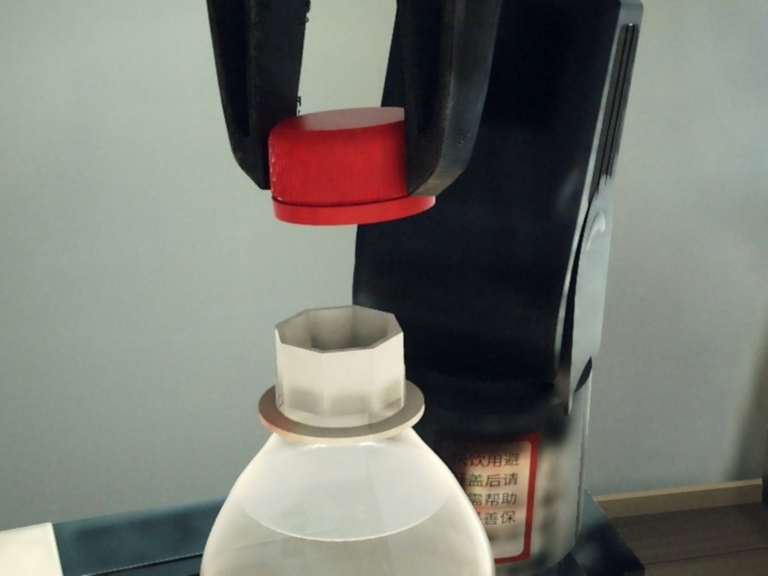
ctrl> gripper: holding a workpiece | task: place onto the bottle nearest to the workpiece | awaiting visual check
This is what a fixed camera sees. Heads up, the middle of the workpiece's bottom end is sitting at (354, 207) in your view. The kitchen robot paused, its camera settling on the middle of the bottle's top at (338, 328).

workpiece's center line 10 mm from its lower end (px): (350, 155)
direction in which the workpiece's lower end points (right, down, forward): [0.08, 0.96, 0.26]
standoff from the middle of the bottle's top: 25.1 mm
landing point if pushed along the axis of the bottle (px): (358, 329)
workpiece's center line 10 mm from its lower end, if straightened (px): (353, 156)
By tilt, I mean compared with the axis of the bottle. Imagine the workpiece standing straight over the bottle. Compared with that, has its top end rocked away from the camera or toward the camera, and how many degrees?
Away from the camera, 6 degrees.
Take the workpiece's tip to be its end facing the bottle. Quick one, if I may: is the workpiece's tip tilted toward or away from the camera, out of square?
Toward
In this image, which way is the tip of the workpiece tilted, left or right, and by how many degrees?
Right, 3 degrees
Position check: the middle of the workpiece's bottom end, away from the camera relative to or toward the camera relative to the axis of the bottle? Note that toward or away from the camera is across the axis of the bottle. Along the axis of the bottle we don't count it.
toward
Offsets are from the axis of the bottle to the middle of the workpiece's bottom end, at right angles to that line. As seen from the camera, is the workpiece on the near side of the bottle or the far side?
near
